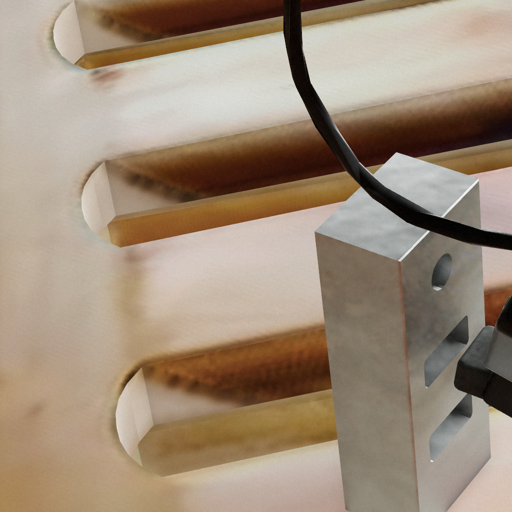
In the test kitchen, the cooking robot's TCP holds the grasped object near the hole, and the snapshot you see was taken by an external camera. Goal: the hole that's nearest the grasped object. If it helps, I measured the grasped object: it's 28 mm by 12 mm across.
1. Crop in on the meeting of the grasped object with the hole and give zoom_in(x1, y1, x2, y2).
zoom_in(352, 260, 512, 420)
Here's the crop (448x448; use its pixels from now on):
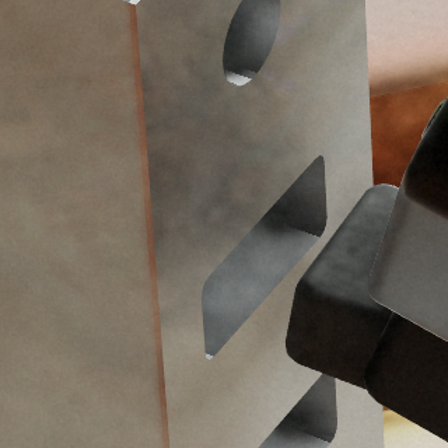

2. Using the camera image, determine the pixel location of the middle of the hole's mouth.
(265, 256)

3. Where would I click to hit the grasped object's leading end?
(325, 266)

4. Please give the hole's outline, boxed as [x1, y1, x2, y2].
[200, 149, 327, 365]

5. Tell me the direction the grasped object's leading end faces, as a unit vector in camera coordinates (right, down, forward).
[-0.88, -0.33, 0.33]

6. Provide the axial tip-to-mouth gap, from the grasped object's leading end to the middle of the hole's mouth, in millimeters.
7.1 mm

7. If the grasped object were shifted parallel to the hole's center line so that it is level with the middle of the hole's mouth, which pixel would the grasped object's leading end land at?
(276, 248)

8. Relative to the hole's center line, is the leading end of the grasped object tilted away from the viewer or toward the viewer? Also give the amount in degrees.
Toward, 11 degrees

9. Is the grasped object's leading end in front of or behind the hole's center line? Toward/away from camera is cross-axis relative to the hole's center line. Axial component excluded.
Behind

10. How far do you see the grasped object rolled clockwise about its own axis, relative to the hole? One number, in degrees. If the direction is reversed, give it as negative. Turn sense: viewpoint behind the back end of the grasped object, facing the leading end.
+10

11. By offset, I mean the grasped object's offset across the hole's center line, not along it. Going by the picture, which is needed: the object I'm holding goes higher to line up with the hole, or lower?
lower
